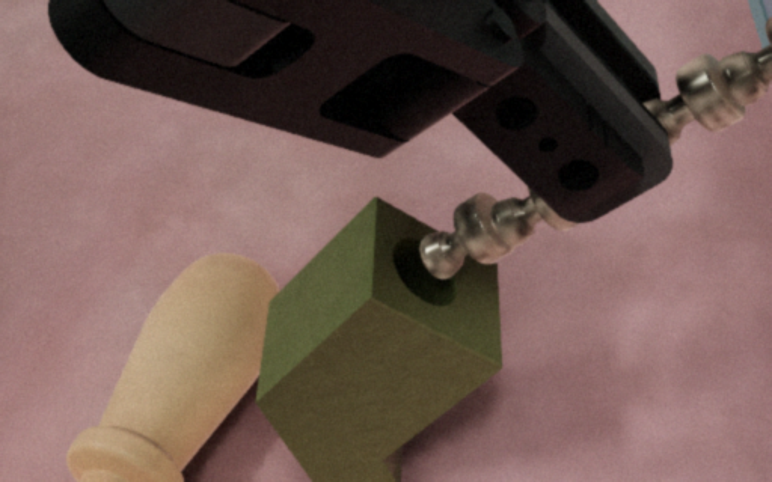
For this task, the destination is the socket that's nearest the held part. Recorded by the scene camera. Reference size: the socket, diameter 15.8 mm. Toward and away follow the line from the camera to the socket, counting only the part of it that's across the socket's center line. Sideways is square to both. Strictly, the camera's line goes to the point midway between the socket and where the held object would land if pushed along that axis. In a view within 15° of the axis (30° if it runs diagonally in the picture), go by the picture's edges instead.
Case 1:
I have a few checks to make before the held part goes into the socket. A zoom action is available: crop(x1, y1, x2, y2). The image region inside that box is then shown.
crop(350, 70, 580, 300)
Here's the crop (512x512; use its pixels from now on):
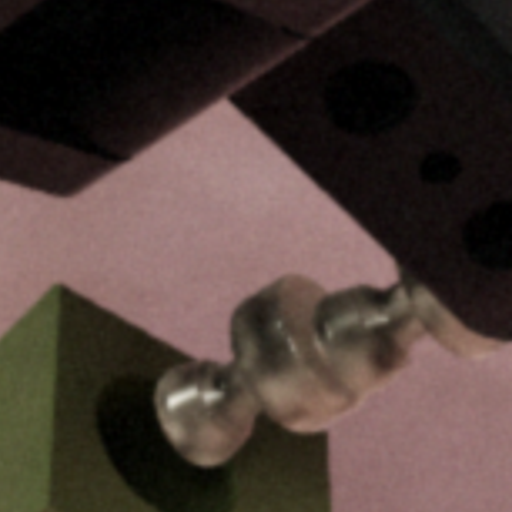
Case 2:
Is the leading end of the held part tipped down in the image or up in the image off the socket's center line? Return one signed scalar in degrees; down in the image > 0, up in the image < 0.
-10
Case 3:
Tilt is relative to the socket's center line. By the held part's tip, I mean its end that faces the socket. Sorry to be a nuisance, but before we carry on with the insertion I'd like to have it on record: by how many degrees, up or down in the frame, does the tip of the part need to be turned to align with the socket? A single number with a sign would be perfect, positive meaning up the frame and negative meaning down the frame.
-10°
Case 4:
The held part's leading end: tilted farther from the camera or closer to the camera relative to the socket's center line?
closer
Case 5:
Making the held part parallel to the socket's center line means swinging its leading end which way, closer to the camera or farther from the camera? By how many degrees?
6° farther
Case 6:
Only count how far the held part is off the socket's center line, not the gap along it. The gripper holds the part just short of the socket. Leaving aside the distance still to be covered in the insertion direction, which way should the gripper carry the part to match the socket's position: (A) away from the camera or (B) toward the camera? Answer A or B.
B
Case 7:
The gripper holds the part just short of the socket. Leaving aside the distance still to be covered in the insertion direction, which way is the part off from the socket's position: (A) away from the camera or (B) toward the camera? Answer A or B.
A
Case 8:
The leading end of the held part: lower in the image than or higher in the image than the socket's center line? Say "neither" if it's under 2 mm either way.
neither
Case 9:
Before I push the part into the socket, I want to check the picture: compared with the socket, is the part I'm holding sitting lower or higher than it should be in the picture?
higher
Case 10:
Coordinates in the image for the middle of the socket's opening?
(167, 449)
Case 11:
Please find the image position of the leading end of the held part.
(179, 425)
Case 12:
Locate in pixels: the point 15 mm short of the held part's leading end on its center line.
(314, 346)
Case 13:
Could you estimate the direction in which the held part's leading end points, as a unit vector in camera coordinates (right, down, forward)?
[-0.74, 0.46, 0.49]
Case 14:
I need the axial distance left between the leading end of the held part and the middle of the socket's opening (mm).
1.5
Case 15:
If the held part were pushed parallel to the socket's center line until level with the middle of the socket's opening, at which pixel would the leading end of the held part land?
(169, 435)
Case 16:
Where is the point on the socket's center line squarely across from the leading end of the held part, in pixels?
(178, 439)
